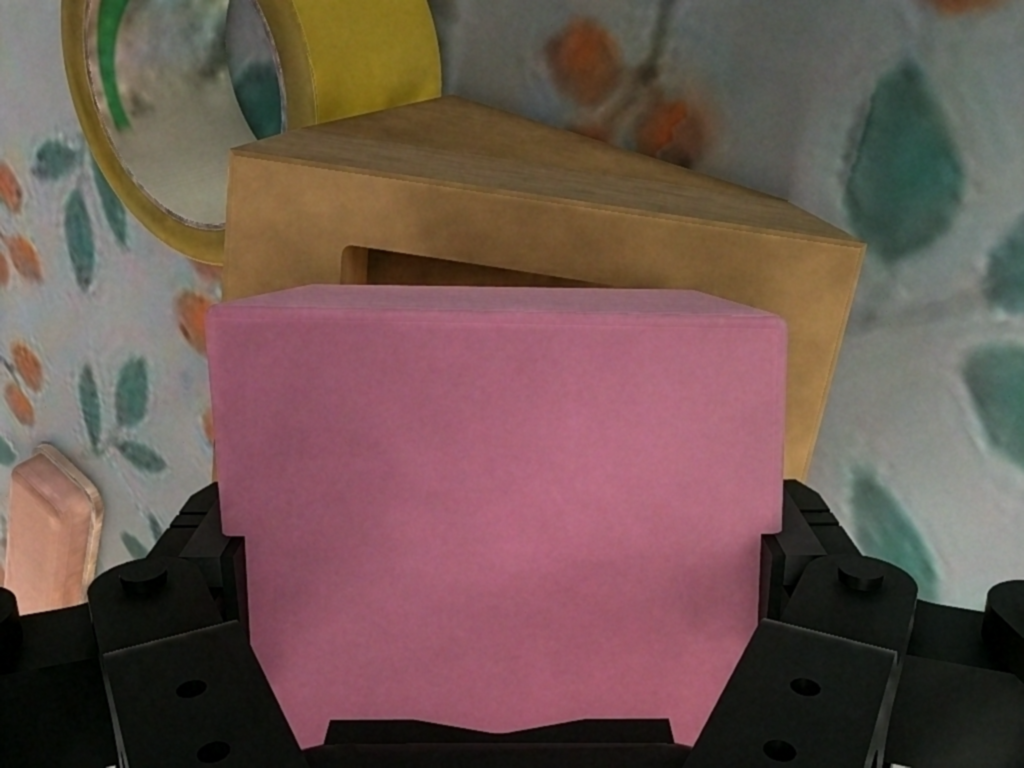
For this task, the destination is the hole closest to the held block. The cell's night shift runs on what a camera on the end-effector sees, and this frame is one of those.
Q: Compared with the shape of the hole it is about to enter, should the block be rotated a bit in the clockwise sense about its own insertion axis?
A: Yes

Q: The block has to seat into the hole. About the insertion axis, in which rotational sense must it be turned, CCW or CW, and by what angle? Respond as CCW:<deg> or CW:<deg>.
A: CW:8

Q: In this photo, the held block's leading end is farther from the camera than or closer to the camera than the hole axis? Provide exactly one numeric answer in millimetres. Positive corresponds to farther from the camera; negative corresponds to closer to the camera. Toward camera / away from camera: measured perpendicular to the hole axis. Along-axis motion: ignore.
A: -1

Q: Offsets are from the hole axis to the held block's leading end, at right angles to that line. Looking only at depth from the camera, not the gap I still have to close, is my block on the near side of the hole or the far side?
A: It's on the near side.

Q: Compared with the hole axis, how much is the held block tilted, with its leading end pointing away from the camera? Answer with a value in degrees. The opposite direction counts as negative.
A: +9

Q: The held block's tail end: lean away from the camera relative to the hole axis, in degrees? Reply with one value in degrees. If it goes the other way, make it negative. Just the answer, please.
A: -9

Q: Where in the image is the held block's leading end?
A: (505, 473)

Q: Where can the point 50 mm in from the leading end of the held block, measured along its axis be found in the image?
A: (502, 567)

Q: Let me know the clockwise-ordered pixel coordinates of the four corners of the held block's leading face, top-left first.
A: (306, 284), (707, 287), (692, 650), (316, 647)

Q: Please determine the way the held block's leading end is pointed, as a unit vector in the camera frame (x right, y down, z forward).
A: [0.00, -0.17, 0.99]

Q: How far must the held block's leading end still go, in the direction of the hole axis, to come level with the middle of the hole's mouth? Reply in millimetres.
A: 16 mm

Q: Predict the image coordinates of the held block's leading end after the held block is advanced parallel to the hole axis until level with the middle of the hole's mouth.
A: (506, 441)

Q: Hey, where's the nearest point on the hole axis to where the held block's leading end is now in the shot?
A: (508, 478)

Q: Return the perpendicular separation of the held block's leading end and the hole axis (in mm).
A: 1 mm
